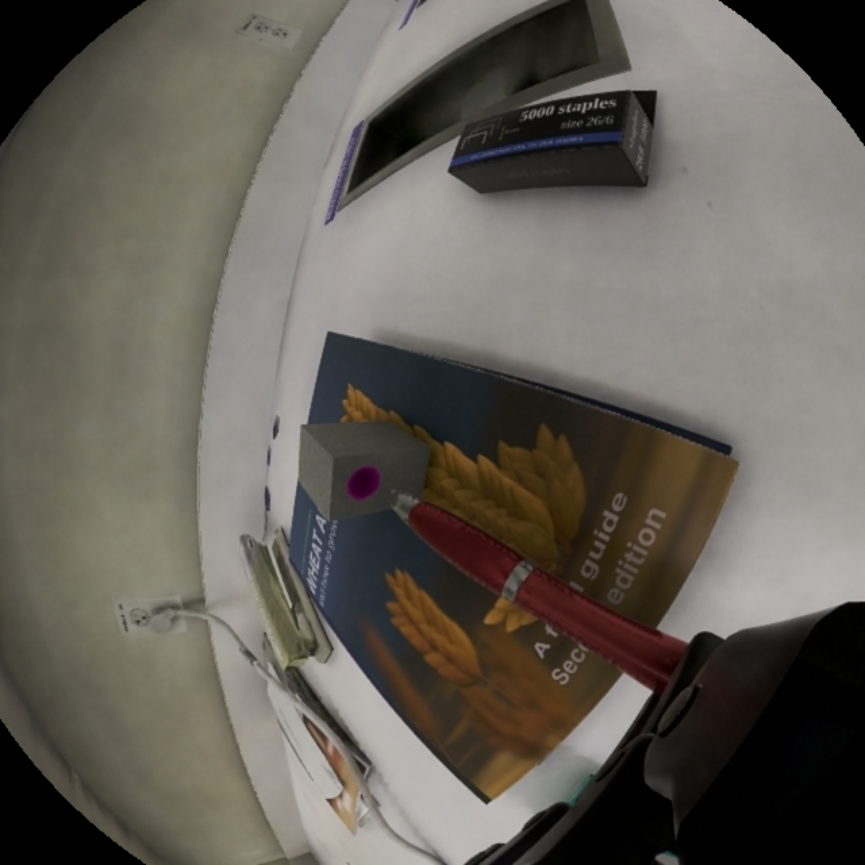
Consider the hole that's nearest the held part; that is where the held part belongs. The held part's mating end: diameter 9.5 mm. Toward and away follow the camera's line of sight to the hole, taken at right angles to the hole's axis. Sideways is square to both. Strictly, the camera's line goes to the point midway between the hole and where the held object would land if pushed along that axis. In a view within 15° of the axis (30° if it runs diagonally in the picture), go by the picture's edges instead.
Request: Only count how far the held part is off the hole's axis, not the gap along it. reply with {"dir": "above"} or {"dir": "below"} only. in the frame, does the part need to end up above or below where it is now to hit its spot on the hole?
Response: {"dir": "below"}
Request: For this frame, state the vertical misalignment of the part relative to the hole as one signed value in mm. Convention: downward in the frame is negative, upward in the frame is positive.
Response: +3.4 mm
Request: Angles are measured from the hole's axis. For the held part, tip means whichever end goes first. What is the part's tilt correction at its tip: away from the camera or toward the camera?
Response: The tip needs 2° away from the camera.
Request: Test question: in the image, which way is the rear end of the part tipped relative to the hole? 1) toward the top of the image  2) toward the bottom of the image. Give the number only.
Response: 1
